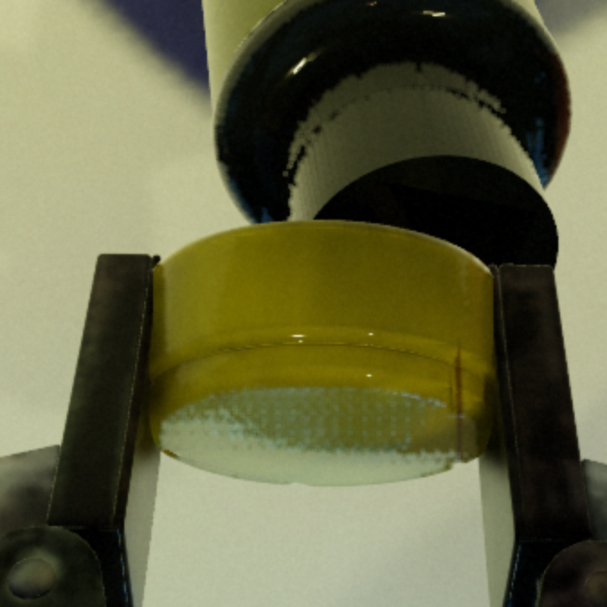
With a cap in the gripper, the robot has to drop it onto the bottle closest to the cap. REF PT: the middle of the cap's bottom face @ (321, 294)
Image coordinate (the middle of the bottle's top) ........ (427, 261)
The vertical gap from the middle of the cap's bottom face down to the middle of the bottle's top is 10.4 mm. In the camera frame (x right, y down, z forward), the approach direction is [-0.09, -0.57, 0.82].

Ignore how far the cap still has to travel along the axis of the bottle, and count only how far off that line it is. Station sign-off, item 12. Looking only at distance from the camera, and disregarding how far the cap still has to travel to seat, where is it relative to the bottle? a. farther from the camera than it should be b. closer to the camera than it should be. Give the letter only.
b

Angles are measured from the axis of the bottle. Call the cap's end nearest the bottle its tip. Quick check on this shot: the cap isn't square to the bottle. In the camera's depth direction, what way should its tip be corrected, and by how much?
Away from the camera, 25°

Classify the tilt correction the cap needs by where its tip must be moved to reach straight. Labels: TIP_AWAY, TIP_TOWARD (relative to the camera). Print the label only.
TIP_AWAY

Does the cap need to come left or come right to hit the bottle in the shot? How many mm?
Right, 13.0 mm

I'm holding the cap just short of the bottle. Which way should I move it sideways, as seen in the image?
Right.
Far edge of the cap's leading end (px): (352, 354)
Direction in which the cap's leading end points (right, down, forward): [0.02, -0.87, 0.49]
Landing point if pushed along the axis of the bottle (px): (311, 237)
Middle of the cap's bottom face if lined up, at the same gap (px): (442, 319)
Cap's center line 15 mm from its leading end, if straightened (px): (337, 387)
